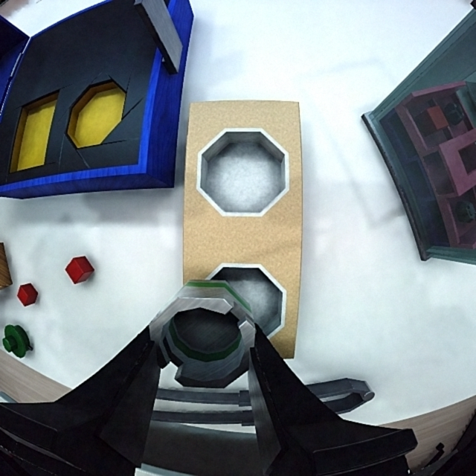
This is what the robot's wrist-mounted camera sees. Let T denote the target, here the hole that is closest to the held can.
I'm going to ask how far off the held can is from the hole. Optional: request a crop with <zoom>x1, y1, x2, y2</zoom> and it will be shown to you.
<zoom>90, 170, 340, 420</zoom>
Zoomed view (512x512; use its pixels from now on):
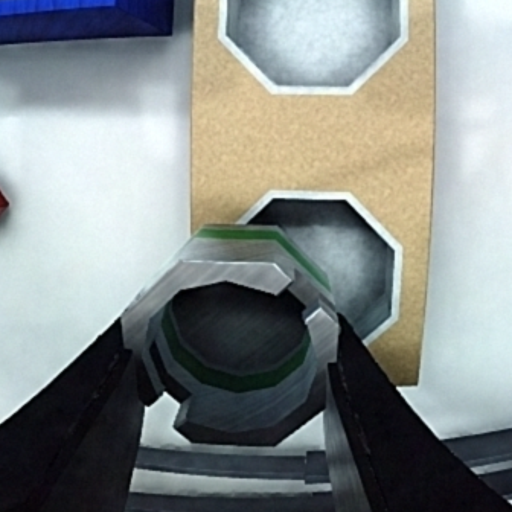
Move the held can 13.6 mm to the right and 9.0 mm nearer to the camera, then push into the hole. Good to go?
No. Swing the held can's rear end 5° to the left, pivoting on its leading end. Then make that move, and push it straight in.
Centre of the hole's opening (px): [307, 282]
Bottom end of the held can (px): [241, 305]
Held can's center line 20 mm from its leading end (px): [233, 340]
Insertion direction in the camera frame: [0.06, -0.03, 1.00]
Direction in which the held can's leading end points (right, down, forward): [-0.03, -0.05, 1.00]
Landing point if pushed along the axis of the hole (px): [246, 295]
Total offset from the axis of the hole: 16.4 mm
